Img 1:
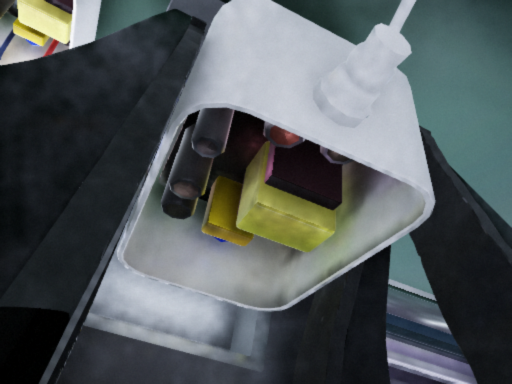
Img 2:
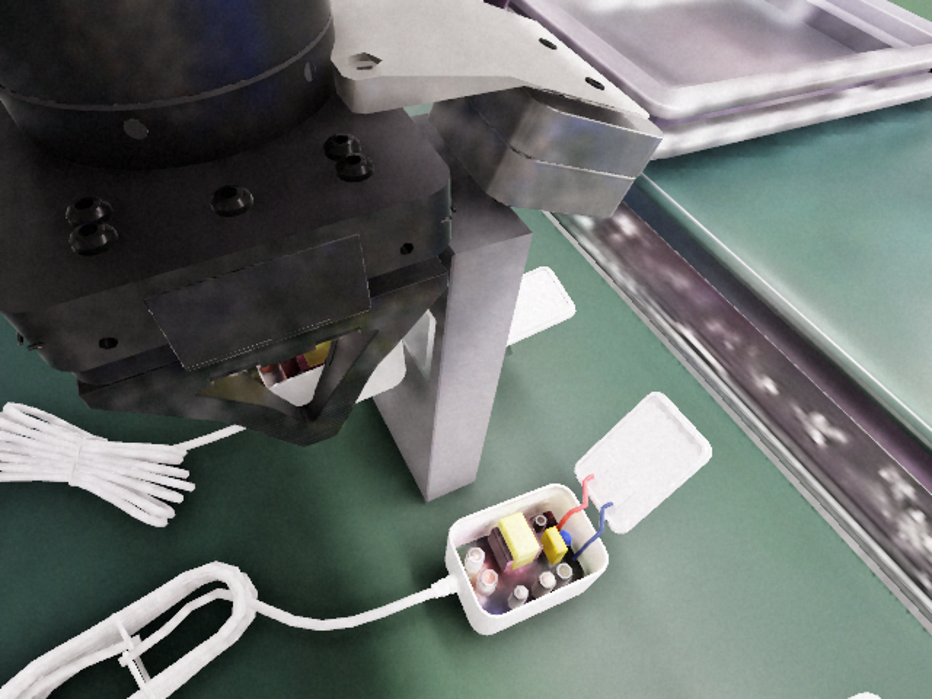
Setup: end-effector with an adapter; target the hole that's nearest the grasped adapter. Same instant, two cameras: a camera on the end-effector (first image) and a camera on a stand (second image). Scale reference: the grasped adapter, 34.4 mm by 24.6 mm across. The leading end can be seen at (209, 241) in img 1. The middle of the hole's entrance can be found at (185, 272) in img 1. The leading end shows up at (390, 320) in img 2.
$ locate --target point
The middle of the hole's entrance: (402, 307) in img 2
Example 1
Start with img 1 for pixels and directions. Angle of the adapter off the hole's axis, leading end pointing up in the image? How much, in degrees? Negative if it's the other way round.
-7
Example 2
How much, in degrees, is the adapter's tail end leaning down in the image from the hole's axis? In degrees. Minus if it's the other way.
-7
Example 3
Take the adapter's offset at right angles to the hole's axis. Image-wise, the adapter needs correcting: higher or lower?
Lower
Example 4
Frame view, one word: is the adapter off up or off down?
up
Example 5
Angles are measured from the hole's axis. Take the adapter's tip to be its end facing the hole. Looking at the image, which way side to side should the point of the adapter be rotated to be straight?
Right
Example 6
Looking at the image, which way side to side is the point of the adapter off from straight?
Left
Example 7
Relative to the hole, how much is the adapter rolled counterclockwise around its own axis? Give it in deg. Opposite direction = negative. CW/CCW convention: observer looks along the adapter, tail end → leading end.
0
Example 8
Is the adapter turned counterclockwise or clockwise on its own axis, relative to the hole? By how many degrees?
0°
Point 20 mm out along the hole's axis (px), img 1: (212, 243)
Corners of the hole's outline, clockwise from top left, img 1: (124, 192), (271, 243), (250, 356), (76, 309)
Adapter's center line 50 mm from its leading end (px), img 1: (345, 68)
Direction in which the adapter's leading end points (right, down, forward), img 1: [-0.42, 0.51, 0.75]
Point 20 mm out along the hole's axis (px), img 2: (339, 326)
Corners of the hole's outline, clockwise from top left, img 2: (379, 240), (430, 318), (425, 375), (380, 299)
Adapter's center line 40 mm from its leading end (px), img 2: (265, 368)
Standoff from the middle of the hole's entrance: 0.0030 m
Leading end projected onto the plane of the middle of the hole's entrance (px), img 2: (398, 317)
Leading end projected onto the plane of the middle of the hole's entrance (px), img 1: (205, 245)
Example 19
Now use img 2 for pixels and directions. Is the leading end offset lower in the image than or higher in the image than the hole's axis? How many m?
Lower, 0.0026 m
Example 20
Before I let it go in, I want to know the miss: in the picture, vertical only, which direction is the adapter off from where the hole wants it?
Down
